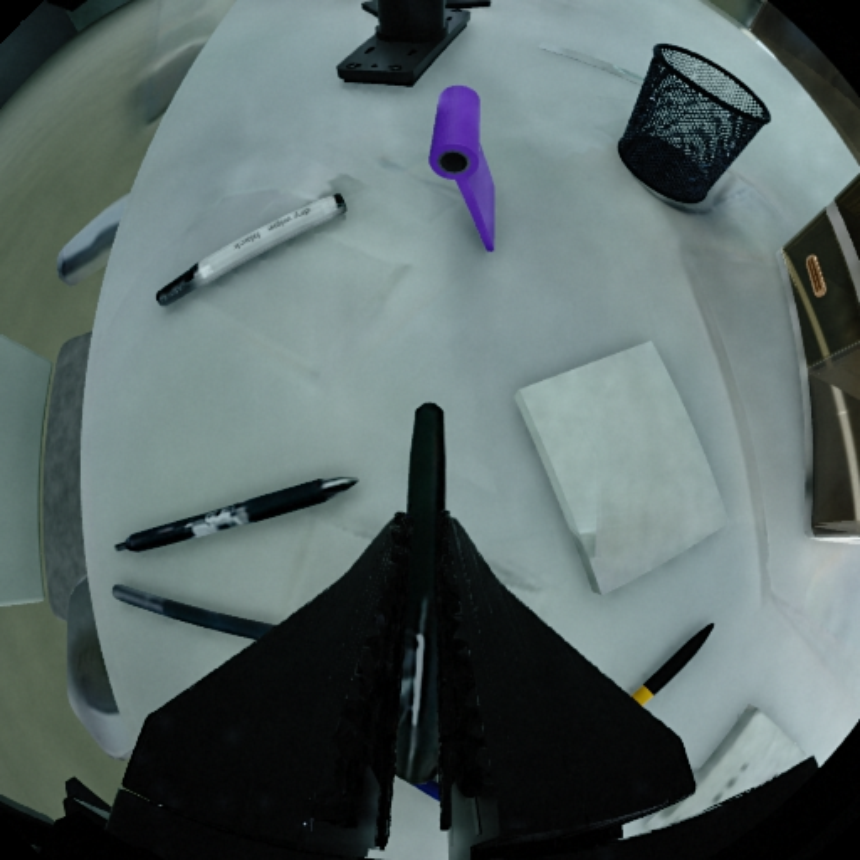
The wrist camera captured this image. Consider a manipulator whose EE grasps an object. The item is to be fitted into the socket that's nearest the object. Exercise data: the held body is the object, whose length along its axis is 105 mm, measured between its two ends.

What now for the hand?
Swing the object's rear end 3° left and 9° to the far side, pivoting on its leading end. Shift the object 0.5 mm right and 3.2 mm to the far side. Then slide it straight in.
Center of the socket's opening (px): (453, 162)
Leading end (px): (429, 405)
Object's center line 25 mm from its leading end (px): (427, 490)
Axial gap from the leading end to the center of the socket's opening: 108.3 mm
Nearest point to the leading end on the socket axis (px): (431, 408)
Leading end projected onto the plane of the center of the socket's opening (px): (453, 156)
